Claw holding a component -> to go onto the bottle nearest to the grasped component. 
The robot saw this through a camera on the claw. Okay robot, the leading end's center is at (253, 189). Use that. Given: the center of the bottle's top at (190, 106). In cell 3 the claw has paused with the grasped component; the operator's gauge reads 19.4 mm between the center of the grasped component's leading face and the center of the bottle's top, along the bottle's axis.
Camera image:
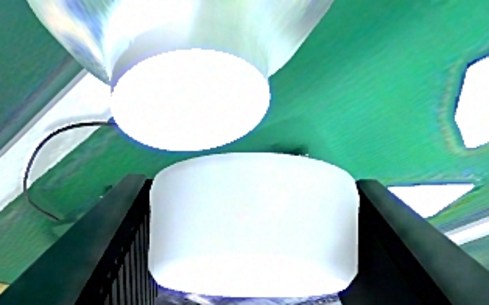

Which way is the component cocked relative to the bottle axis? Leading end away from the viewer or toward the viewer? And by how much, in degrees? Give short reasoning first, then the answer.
Leading end at (253, 189)
10 mm back along its center line: (252, 245)
If it were straight, that would be at (260, 241)
The difference has a component of 4.5 px away from the viewer
At about 2.35 px/mm, that's 4.5 / 2.35 = 1.9 mm
Its rear end leans asin(1.9 / 10) = 11° that way, so its leading end points toward the viewer
Answer: Toward, 11°
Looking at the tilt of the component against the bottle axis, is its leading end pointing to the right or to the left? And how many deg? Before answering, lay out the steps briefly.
Leading end at (253, 189)
10 mm back along its center line: (252, 245)
If it were straight, that would be at (260, 241)
The difference has a component of 7.8 px to the left
At about 5.88 px/mm, that's 7.8 / 5.88 = 1.3 mm
Its rear end leans asin(1.3 / 10) = 7° that way, so its leading end points to the right
Answer: Right, 7°
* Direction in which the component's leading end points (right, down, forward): [0.03, -0.98, 0.19]
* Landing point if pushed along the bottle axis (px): (241, 99)
